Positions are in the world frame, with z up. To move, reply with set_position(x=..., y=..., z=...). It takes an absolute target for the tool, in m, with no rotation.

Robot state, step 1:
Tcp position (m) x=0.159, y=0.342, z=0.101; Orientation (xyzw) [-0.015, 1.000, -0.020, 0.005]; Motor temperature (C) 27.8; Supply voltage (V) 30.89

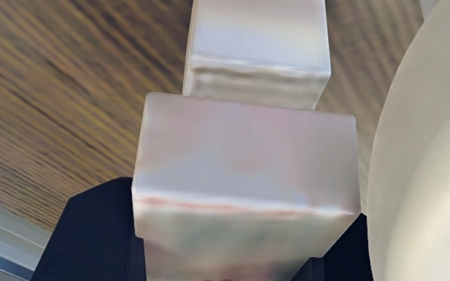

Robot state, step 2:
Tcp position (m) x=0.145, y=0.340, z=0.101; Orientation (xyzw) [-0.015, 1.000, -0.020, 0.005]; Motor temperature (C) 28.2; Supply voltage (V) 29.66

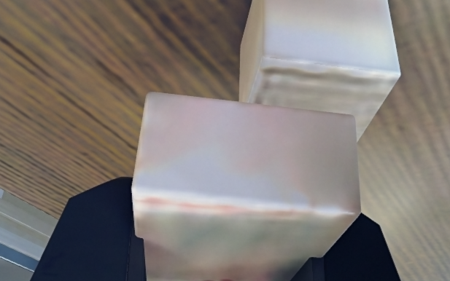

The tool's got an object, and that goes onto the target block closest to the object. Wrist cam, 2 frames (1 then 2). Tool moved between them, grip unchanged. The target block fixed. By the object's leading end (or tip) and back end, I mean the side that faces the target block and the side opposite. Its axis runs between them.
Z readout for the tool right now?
0.101
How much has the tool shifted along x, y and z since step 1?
x=-0.014, y=-0.002, z=0.000
